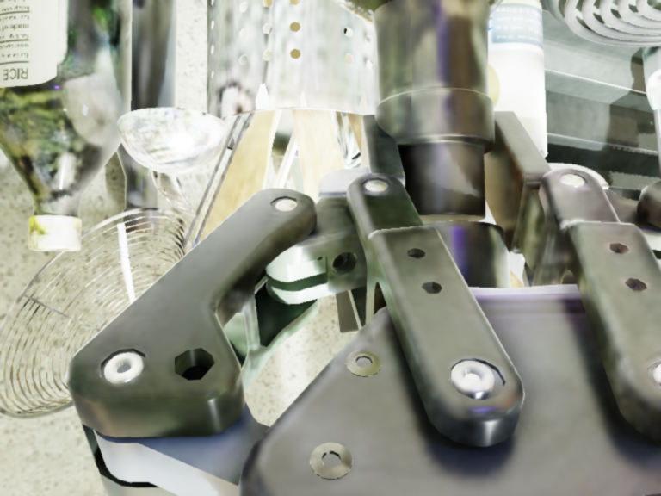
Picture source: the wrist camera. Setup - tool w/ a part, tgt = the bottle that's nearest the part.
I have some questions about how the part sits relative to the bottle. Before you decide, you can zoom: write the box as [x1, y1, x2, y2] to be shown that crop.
[340, 110, 550, 320]
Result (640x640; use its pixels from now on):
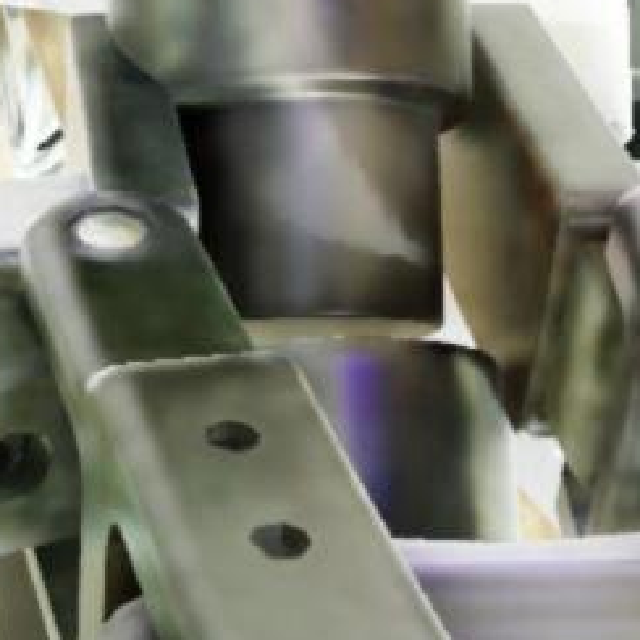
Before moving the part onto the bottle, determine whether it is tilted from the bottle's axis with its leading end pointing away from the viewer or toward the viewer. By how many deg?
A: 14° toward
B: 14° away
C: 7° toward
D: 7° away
D
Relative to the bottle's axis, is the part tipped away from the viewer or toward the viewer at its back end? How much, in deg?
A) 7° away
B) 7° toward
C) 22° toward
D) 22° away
B
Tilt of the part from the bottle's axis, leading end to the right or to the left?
Left
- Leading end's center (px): (319, 377)
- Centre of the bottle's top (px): (293, 335)
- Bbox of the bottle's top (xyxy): [147, 315, 443, 353]
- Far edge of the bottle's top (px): (294, 352)
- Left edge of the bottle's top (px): (144, 341)
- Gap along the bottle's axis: 4 mm
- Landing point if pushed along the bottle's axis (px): (317, 335)
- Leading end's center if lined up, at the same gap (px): (294, 377)
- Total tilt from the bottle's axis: 7°
